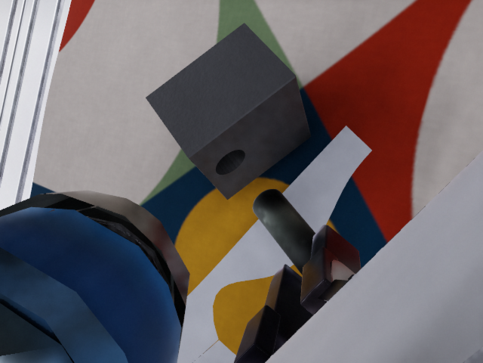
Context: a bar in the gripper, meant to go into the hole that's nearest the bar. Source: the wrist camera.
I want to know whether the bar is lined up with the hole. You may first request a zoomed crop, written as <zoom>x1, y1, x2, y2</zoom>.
<zoom>200, 100, 390, 290</zoom>
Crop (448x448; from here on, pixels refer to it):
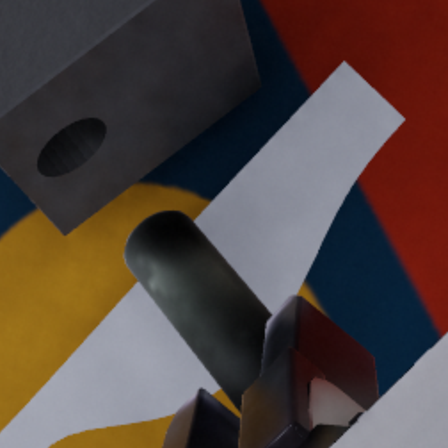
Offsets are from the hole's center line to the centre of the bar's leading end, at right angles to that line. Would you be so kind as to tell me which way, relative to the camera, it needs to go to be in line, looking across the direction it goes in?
Toward the camera
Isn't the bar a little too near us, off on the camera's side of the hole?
No
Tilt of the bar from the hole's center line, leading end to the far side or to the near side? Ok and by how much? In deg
5 degrees to the far side
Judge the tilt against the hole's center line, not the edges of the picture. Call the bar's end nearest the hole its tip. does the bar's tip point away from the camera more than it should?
yes
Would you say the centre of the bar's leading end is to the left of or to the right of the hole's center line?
Right
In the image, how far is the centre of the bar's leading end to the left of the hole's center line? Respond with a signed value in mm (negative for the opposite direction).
-2.1
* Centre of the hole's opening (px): [72, 147]
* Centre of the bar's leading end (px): [146, 227]
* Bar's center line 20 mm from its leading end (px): [206, 302]
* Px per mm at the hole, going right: 4.9
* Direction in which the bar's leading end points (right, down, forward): [-0.53, -0.67, 0.52]
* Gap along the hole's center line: 22.9 mm
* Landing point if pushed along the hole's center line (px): [82, 145]
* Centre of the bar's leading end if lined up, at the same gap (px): [135, 231]
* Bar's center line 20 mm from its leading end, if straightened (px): [206, 306]
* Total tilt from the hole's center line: 5 degrees
